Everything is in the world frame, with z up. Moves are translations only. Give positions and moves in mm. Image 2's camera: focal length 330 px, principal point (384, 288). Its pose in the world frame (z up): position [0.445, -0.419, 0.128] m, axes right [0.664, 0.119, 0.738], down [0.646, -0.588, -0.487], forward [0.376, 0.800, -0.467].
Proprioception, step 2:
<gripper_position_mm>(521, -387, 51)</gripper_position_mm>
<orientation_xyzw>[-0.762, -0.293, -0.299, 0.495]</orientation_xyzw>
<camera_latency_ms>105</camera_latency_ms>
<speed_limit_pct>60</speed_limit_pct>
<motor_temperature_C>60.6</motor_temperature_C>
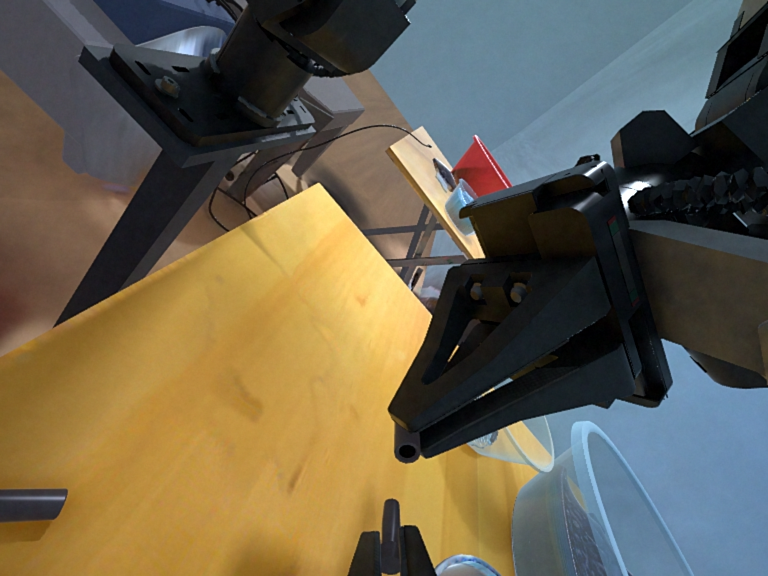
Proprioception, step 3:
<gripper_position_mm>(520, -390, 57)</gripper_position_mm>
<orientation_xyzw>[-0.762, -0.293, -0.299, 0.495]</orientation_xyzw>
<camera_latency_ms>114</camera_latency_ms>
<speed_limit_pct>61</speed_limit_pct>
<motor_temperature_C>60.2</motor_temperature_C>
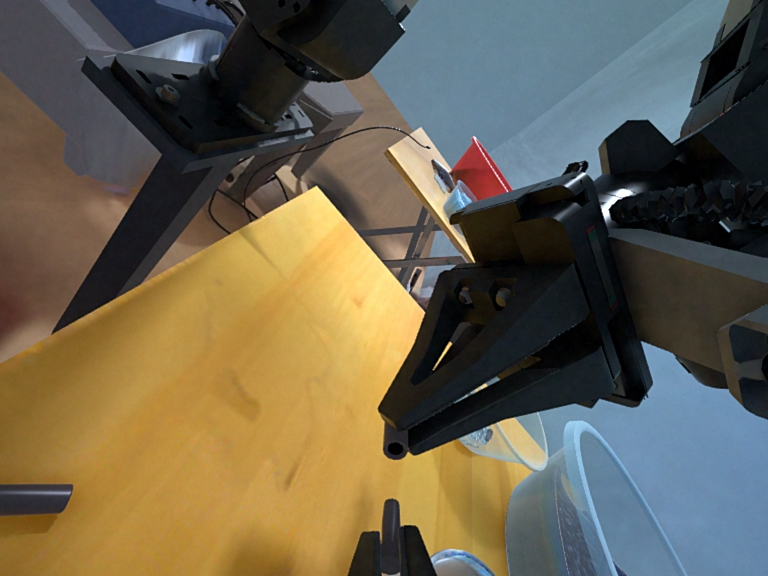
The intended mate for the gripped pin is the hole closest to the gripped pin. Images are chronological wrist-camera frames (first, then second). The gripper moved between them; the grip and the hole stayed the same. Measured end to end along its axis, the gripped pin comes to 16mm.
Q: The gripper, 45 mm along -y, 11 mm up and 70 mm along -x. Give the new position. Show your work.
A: Now at (520, -390, 57)
Move by (-70, -45, 11)
x: 520 - 70 = 450
y: -390 - 45 = -435
z: 57 + 11 = 68
Final answer: (450, -435, 68)
